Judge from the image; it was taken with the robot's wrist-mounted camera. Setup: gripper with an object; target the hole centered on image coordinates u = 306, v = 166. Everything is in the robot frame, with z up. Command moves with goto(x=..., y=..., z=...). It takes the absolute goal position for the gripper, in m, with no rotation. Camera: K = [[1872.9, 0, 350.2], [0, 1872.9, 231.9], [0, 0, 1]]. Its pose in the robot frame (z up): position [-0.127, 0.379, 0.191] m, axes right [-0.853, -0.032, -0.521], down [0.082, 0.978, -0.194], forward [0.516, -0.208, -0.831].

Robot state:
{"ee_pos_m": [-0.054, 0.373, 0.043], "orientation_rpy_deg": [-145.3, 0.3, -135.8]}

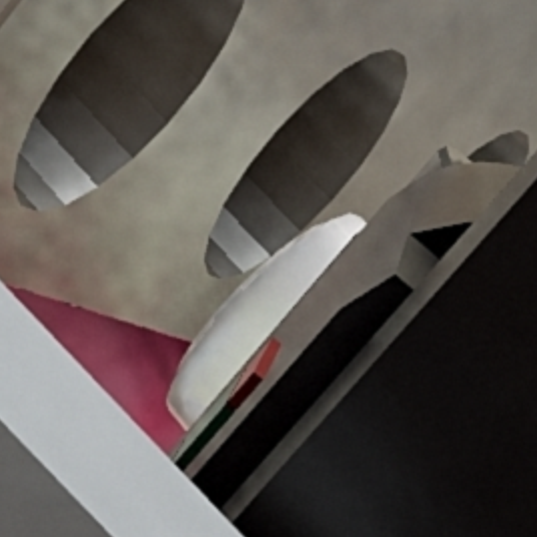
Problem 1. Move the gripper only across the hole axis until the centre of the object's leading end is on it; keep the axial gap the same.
goto(x=-0.063, y=0.363, z=0.045)
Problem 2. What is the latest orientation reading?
[-145.3, 0.3, -135.8]
